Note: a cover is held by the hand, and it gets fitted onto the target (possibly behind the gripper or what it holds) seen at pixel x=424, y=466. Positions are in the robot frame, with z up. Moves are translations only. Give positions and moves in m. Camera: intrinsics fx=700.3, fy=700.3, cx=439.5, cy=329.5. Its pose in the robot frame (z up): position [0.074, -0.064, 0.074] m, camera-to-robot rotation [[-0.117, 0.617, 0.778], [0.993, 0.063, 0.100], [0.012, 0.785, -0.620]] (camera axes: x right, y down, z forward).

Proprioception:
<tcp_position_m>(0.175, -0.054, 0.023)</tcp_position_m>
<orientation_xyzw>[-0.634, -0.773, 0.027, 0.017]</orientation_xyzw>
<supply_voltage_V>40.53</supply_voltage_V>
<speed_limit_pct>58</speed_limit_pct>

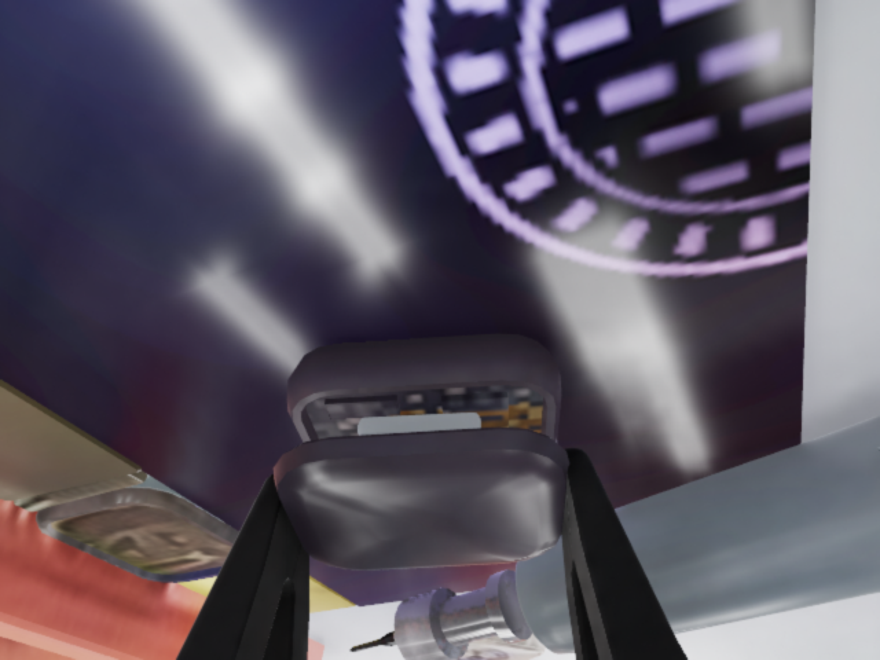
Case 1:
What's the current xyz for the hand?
(0.175, -0.054, 0.023)

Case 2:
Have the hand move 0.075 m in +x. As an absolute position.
(0.250, -0.054, 0.023)
